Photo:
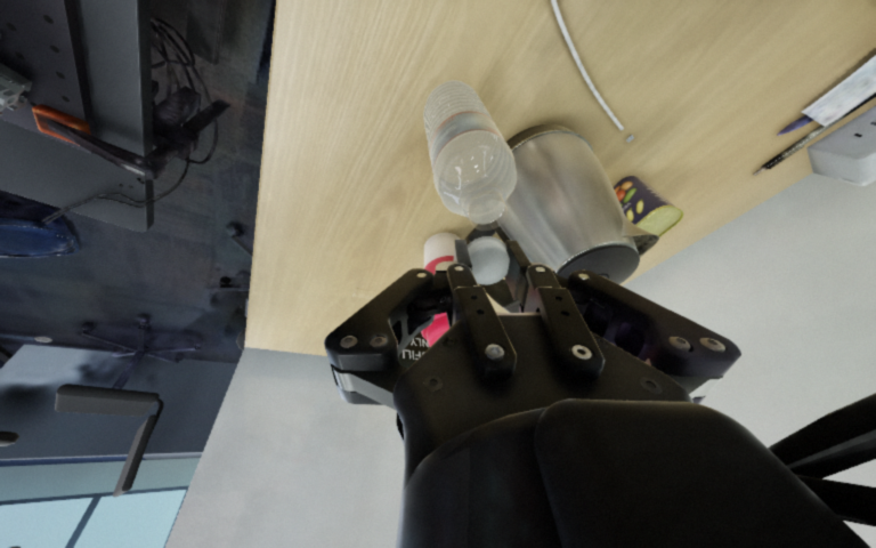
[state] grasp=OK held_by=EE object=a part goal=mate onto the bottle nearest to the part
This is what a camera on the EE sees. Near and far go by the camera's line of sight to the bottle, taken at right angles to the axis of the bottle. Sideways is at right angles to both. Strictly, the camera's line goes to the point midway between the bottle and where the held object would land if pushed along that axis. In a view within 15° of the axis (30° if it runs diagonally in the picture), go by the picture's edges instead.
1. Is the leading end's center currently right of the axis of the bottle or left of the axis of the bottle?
left
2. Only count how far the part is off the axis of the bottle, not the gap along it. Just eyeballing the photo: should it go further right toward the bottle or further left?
It should go further right.
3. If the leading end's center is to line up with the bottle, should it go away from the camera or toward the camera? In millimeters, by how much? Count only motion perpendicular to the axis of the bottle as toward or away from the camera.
toward, 9.6 mm
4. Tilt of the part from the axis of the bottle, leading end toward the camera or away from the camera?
away
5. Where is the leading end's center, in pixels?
(485, 257)
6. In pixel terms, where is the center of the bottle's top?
(486, 209)
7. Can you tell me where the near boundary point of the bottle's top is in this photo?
(481, 194)
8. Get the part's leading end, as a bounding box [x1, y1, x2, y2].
[462, 236, 508, 276]
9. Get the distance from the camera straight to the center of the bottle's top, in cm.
18.6 cm
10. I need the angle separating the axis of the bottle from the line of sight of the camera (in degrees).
39.5°
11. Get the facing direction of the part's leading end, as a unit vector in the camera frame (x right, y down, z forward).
[0.01, -0.54, 0.84]
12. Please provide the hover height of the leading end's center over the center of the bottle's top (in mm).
32.4 mm
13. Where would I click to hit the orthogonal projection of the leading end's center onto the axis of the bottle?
(498, 242)
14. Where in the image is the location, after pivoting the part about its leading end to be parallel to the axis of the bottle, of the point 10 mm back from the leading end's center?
(488, 269)
